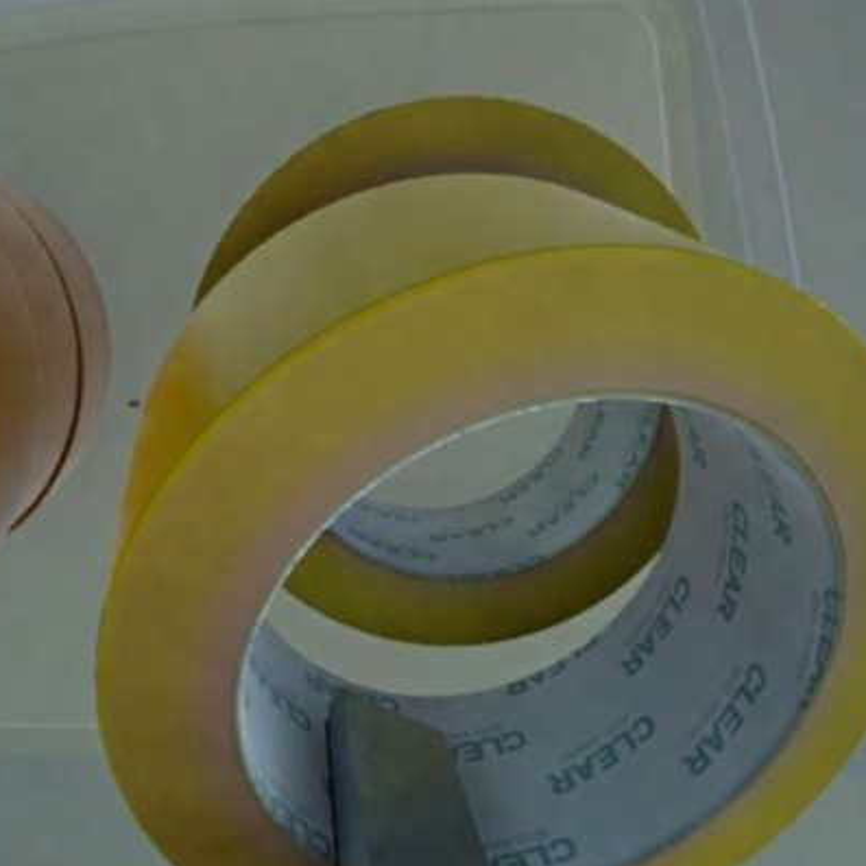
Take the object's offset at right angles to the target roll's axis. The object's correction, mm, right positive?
6.0 mm
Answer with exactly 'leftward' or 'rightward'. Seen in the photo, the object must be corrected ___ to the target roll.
rightward
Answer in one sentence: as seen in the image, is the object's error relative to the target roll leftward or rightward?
Its error is leftward.
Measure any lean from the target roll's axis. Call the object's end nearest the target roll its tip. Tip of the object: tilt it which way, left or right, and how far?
4° to the right
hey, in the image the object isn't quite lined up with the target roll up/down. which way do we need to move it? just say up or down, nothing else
up
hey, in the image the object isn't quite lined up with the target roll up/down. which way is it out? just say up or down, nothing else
down
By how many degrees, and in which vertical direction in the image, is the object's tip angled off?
11° up
